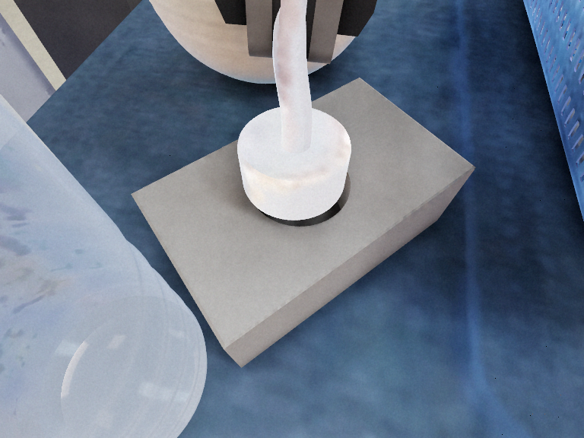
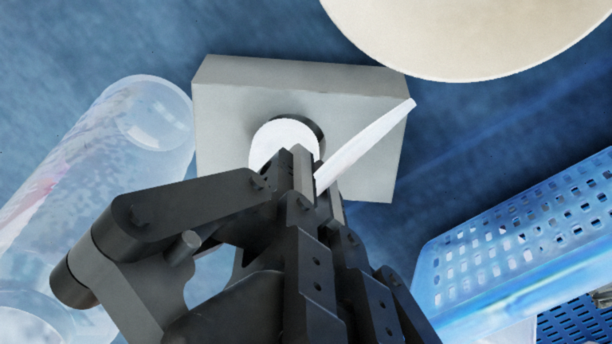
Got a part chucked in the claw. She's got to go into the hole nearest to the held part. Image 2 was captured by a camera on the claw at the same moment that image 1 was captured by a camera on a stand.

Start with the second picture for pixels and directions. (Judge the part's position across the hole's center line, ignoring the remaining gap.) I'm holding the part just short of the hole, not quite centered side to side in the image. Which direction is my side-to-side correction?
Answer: Rightward.
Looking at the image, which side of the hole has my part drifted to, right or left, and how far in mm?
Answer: Left, 2 mm
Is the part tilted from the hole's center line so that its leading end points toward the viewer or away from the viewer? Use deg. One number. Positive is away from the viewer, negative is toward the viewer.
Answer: 3
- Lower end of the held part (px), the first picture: (293, 181)
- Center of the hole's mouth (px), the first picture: (299, 182)
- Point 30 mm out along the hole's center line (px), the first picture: (302, 107)
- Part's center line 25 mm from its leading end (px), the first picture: (295, 115)
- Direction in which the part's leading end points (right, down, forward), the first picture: [-0.01, 0.57, 0.82]
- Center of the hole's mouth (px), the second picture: (291, 145)
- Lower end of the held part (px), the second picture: (285, 147)
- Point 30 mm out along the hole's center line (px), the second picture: (285, 181)
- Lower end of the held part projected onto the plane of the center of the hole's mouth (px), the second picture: (285, 145)
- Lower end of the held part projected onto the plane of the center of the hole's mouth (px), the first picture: (293, 186)
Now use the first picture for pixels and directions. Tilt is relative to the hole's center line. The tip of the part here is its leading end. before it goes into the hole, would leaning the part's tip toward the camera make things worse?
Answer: yes
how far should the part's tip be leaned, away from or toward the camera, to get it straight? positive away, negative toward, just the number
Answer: +4°
